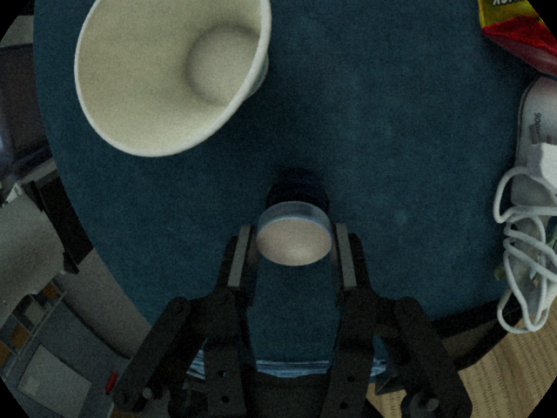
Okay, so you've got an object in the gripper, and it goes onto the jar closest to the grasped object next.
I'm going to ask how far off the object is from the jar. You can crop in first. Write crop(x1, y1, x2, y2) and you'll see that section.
crop(220, 160, 340, 280)
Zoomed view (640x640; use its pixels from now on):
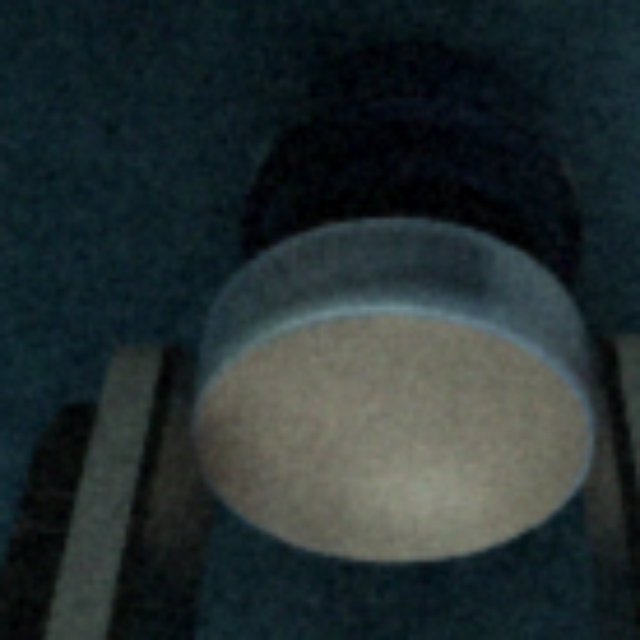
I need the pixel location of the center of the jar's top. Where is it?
(410, 303)
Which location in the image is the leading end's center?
(394, 362)
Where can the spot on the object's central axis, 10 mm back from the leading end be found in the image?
(392, 437)
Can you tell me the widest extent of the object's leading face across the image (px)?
383 px
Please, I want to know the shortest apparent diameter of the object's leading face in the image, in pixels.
260 px
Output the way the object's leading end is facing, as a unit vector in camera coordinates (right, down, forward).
[0.06, -0.68, 0.73]
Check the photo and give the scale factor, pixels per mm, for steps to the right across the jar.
8.9
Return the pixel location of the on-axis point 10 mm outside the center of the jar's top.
(409, 354)
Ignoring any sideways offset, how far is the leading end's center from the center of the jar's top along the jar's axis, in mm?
11 mm
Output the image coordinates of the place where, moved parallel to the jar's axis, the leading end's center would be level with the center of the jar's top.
(396, 304)
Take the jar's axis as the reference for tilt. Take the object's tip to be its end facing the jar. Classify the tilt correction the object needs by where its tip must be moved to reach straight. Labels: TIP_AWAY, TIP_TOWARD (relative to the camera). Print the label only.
TIP_AWAY
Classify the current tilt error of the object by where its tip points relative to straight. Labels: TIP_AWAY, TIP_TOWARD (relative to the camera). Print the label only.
TIP_TOWARD
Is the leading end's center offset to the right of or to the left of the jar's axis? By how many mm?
left, 2 mm
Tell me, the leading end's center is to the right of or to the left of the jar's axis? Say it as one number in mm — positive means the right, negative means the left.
-2
